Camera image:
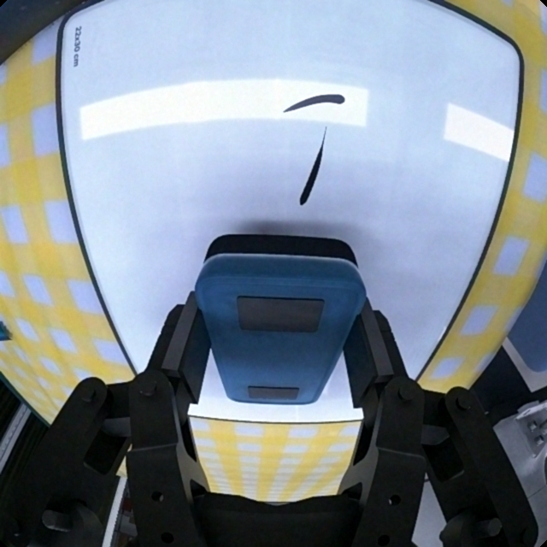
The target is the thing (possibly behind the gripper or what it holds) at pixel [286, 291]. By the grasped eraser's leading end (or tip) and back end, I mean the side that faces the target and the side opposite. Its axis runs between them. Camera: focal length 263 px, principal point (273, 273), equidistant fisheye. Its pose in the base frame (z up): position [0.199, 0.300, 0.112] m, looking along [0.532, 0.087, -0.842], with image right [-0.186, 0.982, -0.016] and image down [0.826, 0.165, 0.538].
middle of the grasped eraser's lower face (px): (276, 327)
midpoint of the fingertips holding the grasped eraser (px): (278, 317)
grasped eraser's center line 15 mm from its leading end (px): (275, 353)
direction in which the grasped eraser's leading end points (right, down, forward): [0.03, -0.68, 0.73]
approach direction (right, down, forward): [0.02, -0.54, 0.84]
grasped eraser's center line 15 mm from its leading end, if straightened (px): (276, 349)
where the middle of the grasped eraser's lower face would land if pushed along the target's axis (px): (276, 312)

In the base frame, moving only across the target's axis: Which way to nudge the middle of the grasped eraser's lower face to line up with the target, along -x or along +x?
-x

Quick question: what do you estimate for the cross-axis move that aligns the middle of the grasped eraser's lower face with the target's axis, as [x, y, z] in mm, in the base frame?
[-14.7, 2.1, 0.0]

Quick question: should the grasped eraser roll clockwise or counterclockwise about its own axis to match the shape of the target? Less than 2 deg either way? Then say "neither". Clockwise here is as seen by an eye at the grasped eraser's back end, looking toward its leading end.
neither

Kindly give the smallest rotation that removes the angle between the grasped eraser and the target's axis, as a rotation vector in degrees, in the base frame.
[1, -11, 0]

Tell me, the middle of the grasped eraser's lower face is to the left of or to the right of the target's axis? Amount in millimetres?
5.2 mm left

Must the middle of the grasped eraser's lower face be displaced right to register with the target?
yes

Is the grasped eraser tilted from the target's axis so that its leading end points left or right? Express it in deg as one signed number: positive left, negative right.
-1

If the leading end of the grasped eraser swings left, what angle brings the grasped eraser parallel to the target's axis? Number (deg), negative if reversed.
1

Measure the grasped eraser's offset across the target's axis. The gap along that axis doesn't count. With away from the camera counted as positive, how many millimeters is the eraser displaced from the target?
13.9 mm

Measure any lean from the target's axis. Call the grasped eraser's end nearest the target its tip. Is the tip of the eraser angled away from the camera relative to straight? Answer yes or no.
no

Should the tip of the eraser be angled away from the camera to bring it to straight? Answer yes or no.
yes

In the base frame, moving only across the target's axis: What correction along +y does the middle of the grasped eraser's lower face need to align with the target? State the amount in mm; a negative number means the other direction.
2.1
